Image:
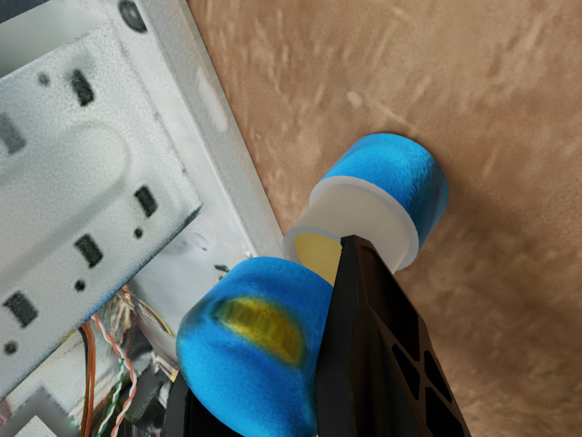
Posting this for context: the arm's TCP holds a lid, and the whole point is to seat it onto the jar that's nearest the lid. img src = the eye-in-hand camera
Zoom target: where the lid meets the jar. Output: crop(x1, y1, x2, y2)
crop(170, 97, 510, 437)
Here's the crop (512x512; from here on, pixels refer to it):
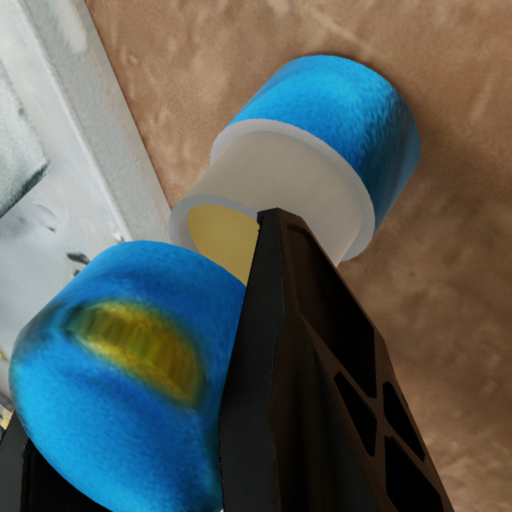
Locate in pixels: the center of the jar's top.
(238, 260)
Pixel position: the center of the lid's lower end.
(180, 339)
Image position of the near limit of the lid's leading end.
(233, 269)
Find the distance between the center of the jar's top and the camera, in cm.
12.9 cm
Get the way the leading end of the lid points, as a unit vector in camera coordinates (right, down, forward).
[0.46, -0.46, 0.76]
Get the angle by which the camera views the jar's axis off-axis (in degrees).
56.6°
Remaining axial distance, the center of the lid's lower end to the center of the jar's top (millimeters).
20.2 mm
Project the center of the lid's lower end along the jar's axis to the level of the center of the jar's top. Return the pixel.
(252, 244)
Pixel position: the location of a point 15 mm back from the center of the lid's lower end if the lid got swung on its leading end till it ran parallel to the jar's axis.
(117, 423)
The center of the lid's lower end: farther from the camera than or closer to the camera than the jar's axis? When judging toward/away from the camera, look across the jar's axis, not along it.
closer
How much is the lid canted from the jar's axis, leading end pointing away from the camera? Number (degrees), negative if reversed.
14.6
